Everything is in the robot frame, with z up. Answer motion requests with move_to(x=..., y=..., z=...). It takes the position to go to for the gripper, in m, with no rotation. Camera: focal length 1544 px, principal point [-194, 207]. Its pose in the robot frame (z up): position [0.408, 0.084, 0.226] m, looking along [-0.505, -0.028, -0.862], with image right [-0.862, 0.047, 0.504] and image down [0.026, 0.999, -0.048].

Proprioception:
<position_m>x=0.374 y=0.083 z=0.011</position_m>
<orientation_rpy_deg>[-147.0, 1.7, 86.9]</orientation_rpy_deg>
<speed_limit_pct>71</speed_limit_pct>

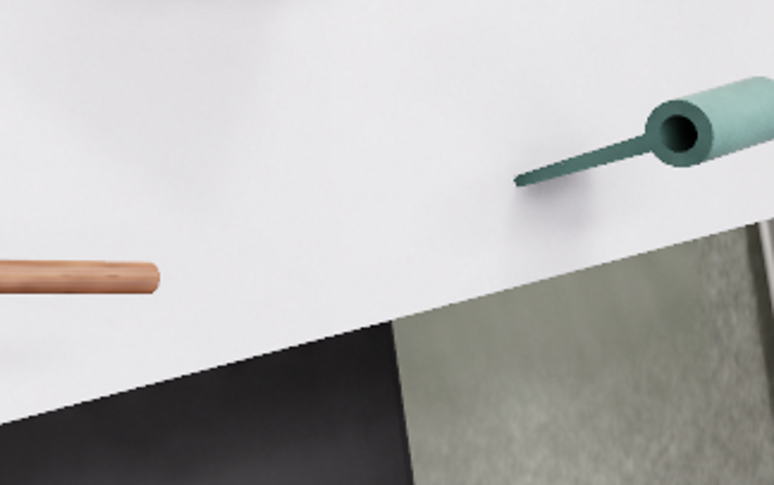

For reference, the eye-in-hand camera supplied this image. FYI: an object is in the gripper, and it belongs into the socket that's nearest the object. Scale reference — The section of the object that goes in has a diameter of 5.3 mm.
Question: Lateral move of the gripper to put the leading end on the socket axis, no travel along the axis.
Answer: move_to(x=0.373, y=0.086, z=0.006)
